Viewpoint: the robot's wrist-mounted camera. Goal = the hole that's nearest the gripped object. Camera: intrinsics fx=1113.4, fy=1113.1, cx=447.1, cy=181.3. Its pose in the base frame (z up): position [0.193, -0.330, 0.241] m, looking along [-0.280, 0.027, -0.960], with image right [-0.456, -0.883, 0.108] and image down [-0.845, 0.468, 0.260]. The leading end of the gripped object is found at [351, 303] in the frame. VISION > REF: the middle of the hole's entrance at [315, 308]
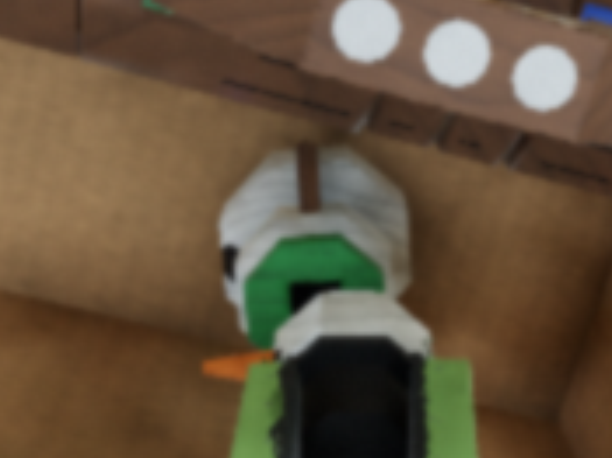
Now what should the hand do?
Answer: Tilt the gripped object's tail end 9 degrees closer to the camera, pivoting on its leading end. Roll it 5 degrees counterclockwise, as seen from its tail end. Shift the gripped object 6.3 mm left and 3.2 mm farther from the camera. Then push it straight in.

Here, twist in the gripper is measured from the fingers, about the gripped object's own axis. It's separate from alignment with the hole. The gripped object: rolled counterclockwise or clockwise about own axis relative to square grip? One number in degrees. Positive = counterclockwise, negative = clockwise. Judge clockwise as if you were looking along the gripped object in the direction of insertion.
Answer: -1

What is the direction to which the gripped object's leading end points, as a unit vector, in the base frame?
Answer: [0.14, -0.10, -0.99]

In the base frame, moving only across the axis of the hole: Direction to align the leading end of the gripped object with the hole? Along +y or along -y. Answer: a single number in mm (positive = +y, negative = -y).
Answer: 7.1

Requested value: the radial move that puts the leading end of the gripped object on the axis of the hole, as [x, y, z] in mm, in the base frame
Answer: [0.0, 7.1, 0.0]
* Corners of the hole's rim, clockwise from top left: [284, 283], [342, 278], [346, 332], [289, 337]
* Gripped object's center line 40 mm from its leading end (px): [353, 449]
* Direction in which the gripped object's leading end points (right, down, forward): [-0.08, -0.42, 0.91]
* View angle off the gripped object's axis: 31 degrees
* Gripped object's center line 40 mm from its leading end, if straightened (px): [359, 408]
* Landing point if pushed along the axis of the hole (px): [350, 289]
